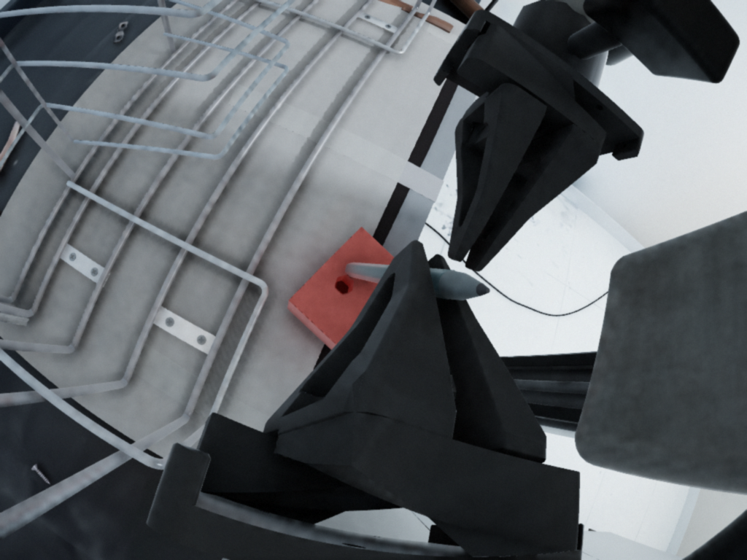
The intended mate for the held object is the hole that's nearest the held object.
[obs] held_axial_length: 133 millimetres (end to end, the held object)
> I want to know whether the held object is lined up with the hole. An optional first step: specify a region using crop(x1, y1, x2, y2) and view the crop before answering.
crop(300, 210, 400, 310)
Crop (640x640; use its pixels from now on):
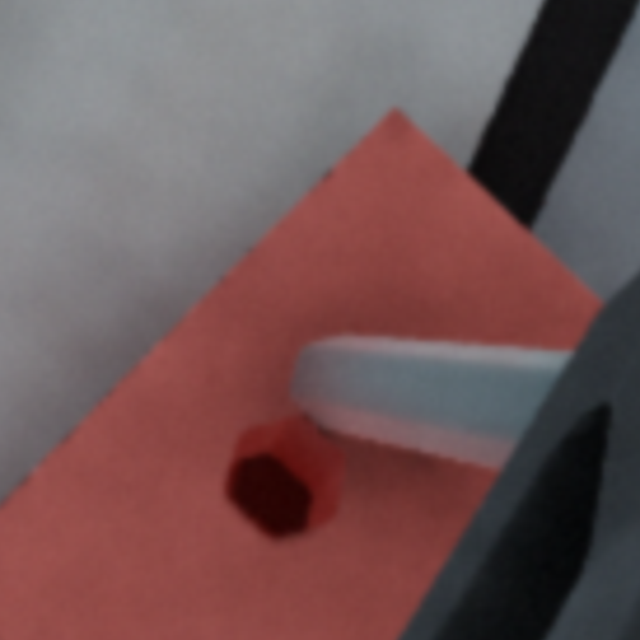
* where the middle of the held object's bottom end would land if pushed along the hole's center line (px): (325, 390)

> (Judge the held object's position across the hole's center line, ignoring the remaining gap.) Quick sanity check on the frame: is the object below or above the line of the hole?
Above
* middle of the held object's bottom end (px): (333, 381)
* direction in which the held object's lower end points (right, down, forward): [-0.31, -0.07, 0.95]
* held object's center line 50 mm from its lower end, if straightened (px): (469, 220)
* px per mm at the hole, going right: 10.6

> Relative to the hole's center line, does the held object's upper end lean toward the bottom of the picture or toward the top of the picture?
down

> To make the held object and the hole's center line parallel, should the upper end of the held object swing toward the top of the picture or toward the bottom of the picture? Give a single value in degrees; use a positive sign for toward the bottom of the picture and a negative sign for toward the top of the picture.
-15

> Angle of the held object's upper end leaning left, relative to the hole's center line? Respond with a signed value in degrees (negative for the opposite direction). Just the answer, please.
-4

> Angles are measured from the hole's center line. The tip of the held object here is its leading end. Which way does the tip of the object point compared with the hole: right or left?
Left

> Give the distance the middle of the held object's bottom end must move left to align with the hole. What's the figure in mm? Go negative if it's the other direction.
3.6

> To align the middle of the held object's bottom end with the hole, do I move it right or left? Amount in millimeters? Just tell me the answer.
left, 3.6 mm
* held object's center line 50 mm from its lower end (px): (507, 407)
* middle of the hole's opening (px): (286, 476)
